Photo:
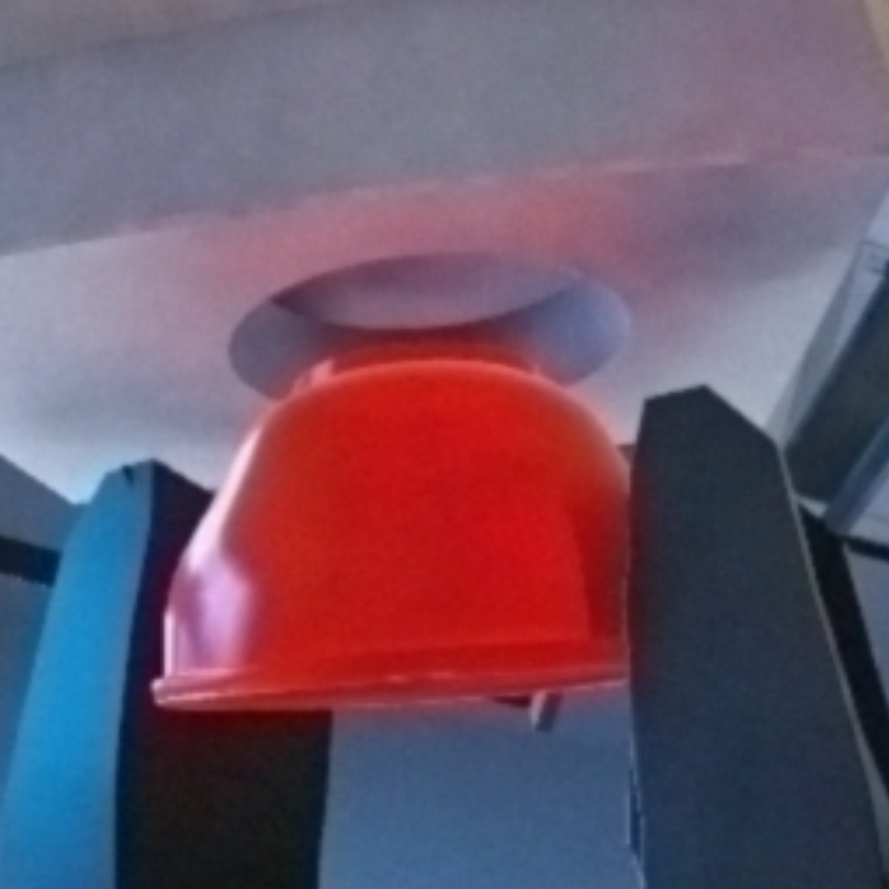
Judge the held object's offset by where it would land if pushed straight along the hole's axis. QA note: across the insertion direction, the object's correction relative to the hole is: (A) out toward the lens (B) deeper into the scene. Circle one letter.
B

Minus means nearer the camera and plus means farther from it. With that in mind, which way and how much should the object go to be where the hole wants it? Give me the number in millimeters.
+6.8 mm

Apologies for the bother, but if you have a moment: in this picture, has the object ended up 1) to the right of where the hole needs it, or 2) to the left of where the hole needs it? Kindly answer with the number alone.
2

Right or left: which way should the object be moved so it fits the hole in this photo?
right

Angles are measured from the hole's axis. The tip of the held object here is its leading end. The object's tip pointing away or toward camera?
toward

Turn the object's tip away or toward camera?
away

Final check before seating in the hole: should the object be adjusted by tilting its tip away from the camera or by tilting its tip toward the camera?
It should be adjusted by tilting its tip 3° away from the camera.
